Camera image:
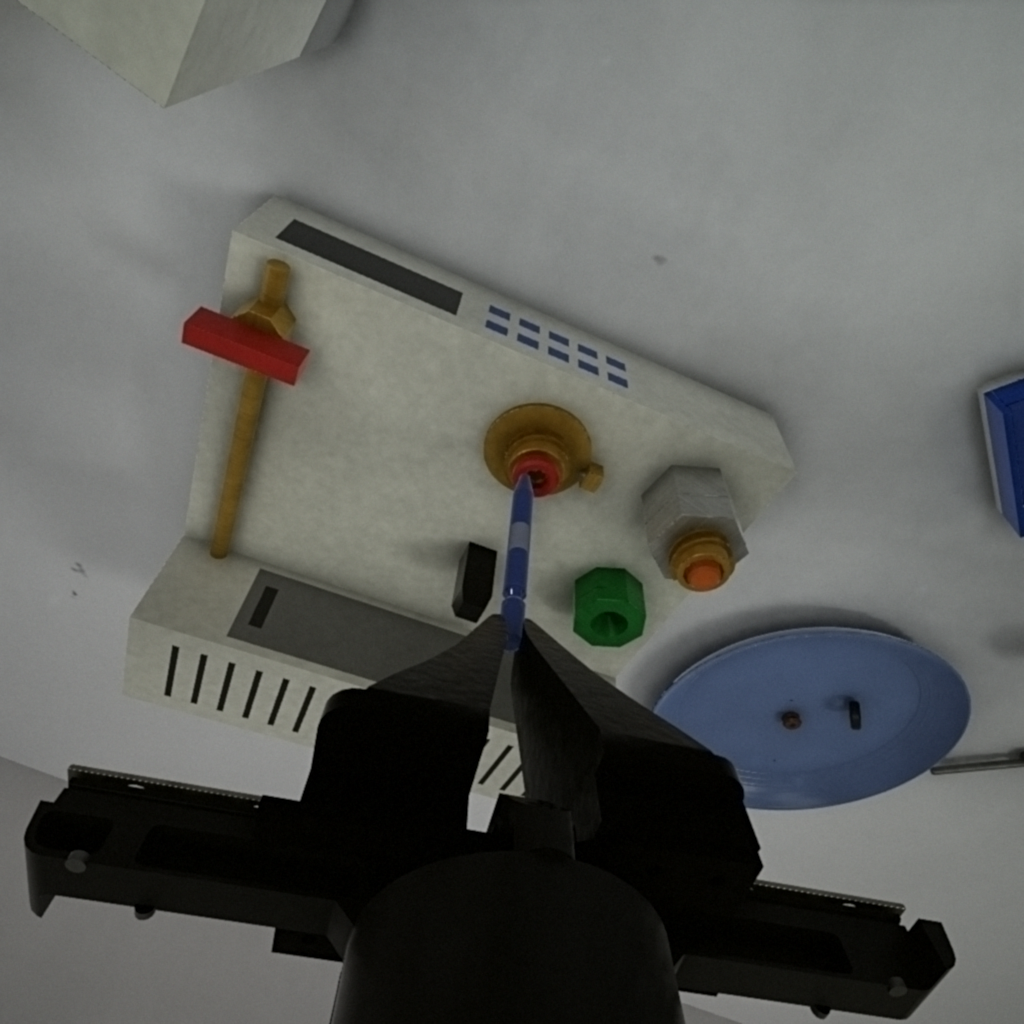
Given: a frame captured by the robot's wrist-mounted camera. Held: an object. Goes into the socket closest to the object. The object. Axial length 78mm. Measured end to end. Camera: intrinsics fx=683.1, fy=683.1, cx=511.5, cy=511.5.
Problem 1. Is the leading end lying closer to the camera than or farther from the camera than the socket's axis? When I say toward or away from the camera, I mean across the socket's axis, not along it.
closer
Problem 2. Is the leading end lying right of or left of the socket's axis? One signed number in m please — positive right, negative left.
-0.0042
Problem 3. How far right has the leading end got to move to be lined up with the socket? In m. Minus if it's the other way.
0.0042
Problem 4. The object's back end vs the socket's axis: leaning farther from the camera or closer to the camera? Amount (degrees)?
farther, 4.0 degrees
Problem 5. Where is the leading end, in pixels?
x=524, y=476
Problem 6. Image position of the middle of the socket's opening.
x=535, y=481
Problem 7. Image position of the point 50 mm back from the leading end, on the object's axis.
x=516, y=576
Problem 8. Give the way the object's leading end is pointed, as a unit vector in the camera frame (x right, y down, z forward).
[0.07, -0.68, 0.73]
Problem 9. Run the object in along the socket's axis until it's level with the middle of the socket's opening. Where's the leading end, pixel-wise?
x=525, y=473
